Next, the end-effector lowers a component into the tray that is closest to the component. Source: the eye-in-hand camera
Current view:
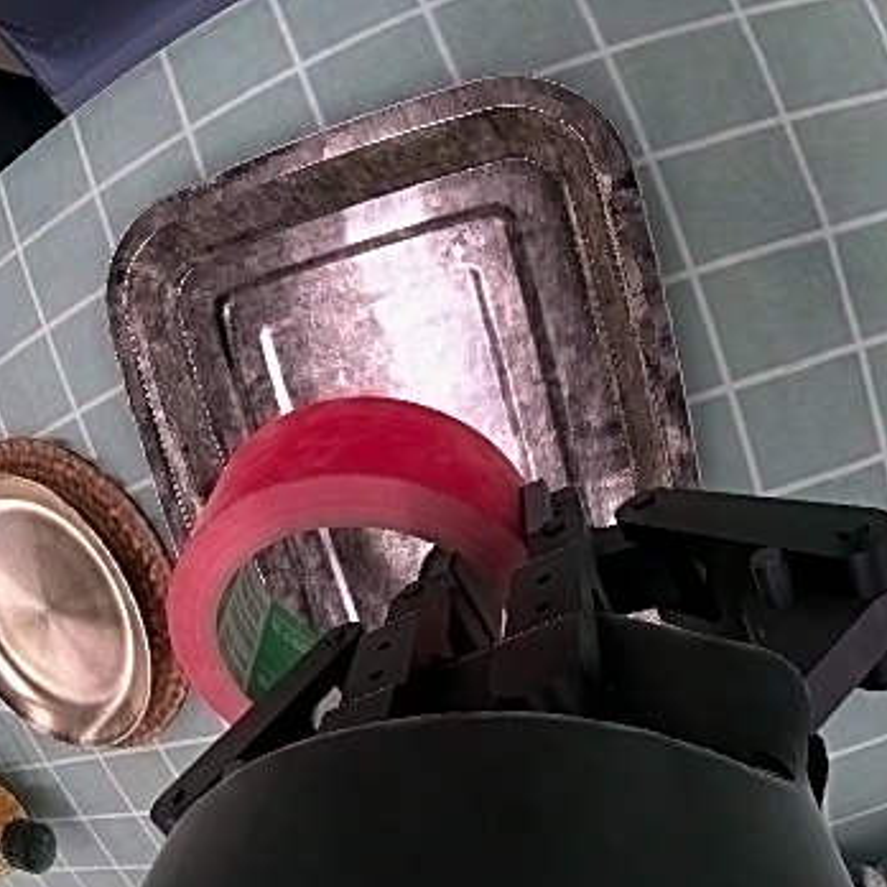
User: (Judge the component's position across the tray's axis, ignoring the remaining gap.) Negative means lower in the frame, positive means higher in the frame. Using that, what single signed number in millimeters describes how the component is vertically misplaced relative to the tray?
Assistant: -4.7 mm
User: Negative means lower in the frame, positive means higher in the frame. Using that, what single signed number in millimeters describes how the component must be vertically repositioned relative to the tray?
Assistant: +4.7 mm
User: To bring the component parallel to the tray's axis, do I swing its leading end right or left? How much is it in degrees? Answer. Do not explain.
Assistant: right, 12 deg
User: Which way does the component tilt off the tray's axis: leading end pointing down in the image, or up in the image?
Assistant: up
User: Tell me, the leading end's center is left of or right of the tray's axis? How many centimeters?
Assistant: left, 0.57 cm
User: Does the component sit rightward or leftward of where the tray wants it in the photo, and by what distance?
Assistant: Leftward, 5.7 mm
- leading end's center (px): (373, 554)
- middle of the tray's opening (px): (410, 517)
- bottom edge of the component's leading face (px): (385, 675)
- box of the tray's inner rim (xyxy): [111, 87, 712, 810]
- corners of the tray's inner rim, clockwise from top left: (111, 253), (574, 87), (712, 768), (309, 810)
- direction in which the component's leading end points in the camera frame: [-0.06, -0.52, 0.85]
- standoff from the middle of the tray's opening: 2.26 cm
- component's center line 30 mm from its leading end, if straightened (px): (340, 594)
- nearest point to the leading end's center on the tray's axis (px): (391, 540)
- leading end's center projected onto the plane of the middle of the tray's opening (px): (394, 529)
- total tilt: 18 deg
